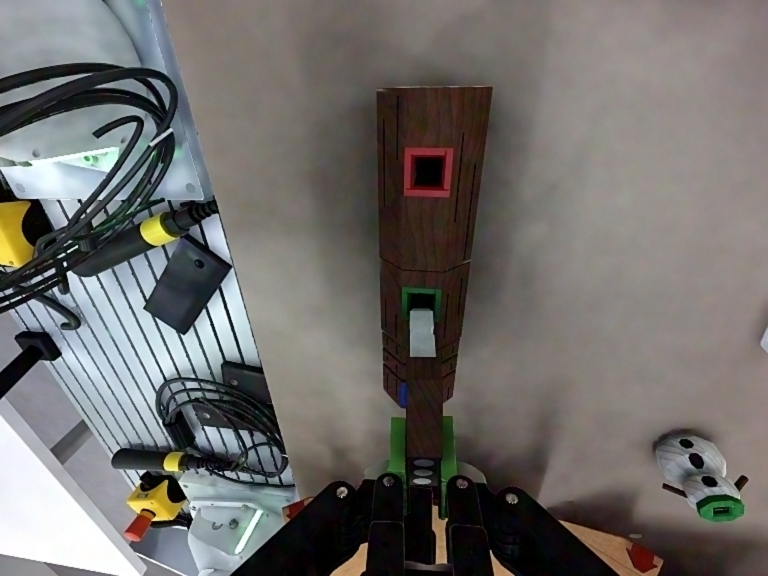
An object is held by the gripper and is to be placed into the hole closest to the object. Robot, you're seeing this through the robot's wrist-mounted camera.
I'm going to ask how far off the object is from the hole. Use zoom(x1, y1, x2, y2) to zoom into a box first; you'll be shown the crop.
zoom(340, 270, 460, 390)
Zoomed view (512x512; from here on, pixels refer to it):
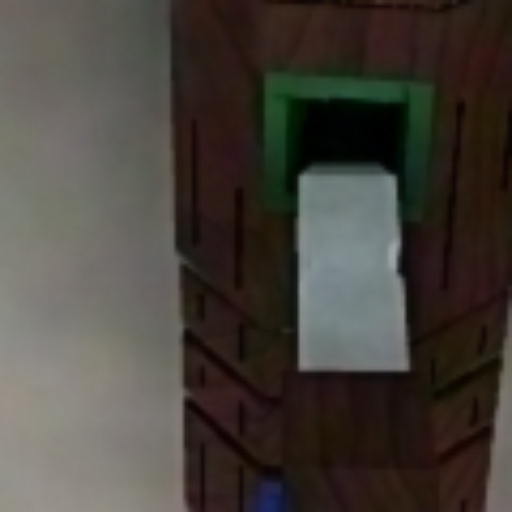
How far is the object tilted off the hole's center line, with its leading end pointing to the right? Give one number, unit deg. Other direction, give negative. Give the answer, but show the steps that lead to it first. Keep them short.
Leading end at (344, 185)
30 mm back along its center line: (352, 384)
If it were straight, that would be at (328, 337)
The difference has a component of 28.9 px to the right
At about 8.93 px/mm, that's 28.9 / 8.93 = 3.2 mm
Its rear end leans asin(3.2 / 30) = 6° that way, so its leading end points to the left
=> -6
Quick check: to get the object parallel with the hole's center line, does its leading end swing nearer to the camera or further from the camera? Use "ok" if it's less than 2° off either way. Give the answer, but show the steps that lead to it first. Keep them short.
If it were straight, the object would be seen about 34° from end-on
It's seen about 49° from end-on
Its rear end leans 49 - 34 = 15° further from the camera, so its leading end points nearer to the camera
=> Further
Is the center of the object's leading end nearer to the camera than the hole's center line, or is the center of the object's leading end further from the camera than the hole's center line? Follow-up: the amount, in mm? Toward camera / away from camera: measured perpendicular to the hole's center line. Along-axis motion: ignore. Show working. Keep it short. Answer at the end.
Leading end at (344, 185), hole at (345, 149)
Gap along the axis ≈ 1.5 mm
Pushed straight in, it lands at (345, 178)
Its miss has a component of 29.4 px further from the camera
Scale that way ≈ 6.48 px/mm
Offset = 29.4 / 6.48 = 4.5 mm
=> 4.5 mm further
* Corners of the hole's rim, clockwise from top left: (291, 98), (404, 105), (398, 198), (289, 190)
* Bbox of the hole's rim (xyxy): [289, 98, 404, 198]
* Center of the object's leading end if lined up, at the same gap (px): (344, 155)
